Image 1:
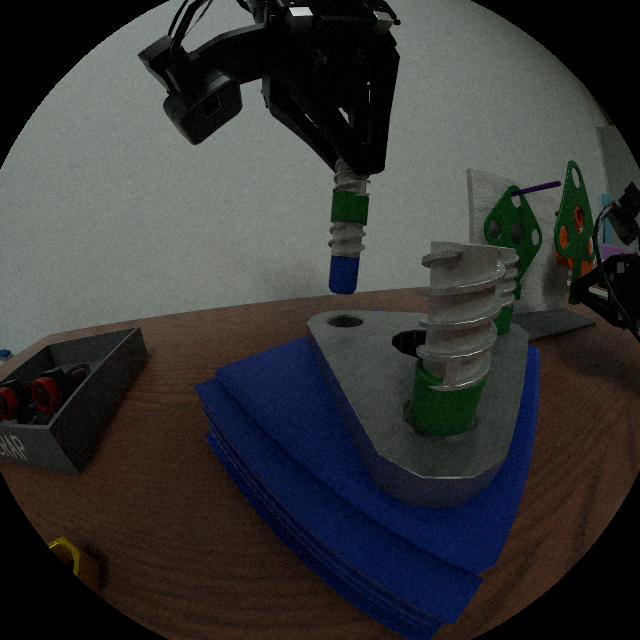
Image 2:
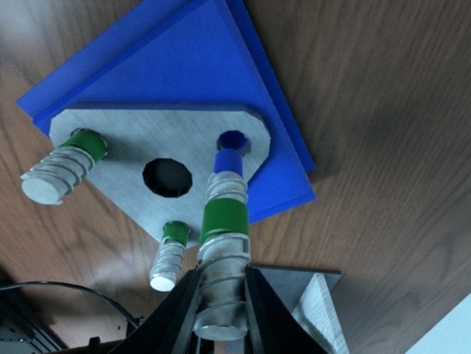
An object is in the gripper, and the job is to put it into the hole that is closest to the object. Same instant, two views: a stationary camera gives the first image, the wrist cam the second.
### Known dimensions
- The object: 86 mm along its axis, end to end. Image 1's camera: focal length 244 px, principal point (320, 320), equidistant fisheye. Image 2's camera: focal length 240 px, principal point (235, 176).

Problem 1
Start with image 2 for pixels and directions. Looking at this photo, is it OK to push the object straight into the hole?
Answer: Not yet. Tilt the object's tail end 8.0 degrees to the near side, pivoting on its leading end. Move the object 2.6 mm right and 2.8 mm to the far side. Then slide it straight in.
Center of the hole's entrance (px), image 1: (346, 320)
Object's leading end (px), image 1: (341, 292)
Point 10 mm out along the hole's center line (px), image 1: (345, 304)
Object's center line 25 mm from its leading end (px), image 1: (346, 248)
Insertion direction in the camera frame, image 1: [0.05, 0.95, 0.32]
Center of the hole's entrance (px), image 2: (233, 146)
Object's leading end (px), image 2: (228, 157)
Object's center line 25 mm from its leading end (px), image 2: (227, 189)
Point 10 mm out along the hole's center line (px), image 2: (232, 154)
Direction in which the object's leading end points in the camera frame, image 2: [0.01, -0.69, 0.73]
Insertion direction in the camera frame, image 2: [0.00, -0.58, 0.81]
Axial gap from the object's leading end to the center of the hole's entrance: 17.9 mm
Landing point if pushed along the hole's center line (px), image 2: (229, 142)
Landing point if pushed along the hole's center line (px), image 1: (342, 322)

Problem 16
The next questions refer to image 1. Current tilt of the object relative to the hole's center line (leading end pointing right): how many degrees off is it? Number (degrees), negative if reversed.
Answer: -7.7

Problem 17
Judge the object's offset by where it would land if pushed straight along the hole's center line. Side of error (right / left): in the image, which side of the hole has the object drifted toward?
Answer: Left

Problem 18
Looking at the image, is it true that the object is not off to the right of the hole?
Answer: Yes

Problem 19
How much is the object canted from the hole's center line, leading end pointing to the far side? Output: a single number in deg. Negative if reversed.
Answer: -2.2
